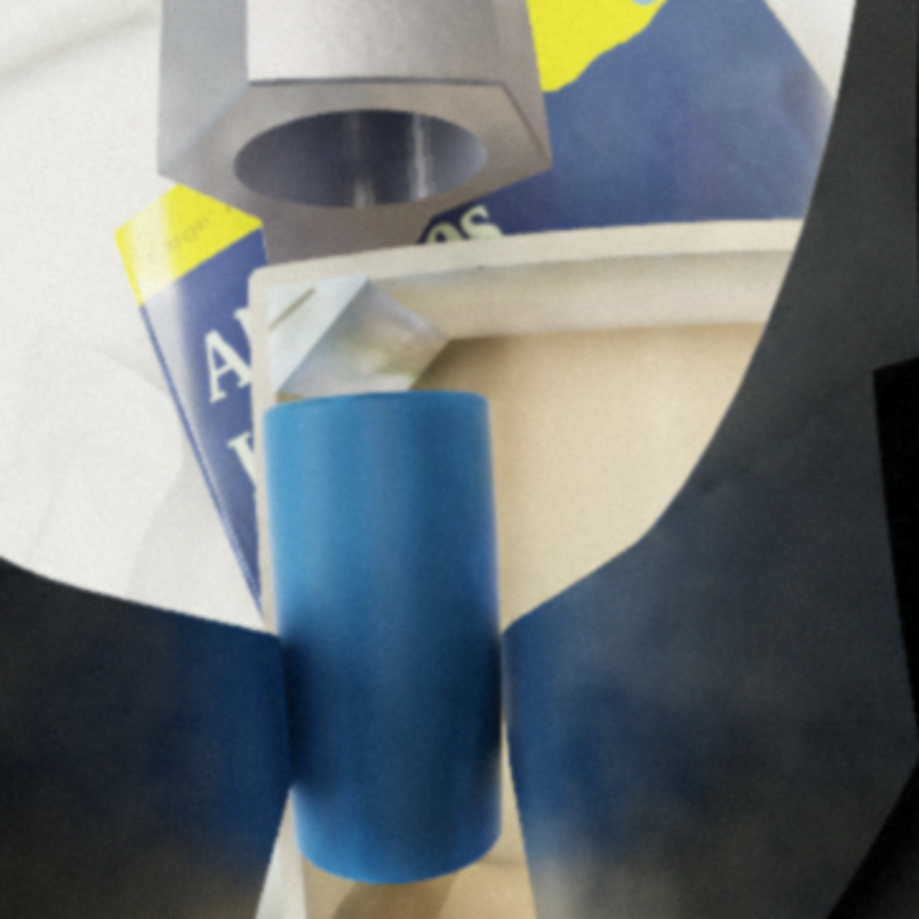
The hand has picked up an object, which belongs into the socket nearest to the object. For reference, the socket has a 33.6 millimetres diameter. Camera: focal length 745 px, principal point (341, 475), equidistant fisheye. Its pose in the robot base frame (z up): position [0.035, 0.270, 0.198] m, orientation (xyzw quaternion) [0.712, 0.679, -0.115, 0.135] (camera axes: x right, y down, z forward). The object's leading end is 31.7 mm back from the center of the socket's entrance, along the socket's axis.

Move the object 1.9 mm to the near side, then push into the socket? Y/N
Yes. It's already straight, so go ahead.

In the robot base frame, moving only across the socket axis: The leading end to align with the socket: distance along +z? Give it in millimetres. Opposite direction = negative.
1.9

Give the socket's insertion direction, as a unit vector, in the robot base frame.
[-1.00, 0.00, 0.00]

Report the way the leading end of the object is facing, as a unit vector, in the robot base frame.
[-1.00, -0.01, 0.00]

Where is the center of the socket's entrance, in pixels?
(360, 165)

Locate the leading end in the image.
(375, 402)

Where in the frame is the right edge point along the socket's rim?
(486, 161)

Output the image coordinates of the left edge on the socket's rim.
(233, 175)

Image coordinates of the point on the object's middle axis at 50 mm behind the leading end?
(396, 771)

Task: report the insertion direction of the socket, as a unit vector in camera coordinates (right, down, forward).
[-0.05, -1.00, -0.02]

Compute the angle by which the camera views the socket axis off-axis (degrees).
67.4 degrees

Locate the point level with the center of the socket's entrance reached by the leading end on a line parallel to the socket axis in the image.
(361, 170)

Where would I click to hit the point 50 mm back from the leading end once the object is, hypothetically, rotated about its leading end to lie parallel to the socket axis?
(392, 771)
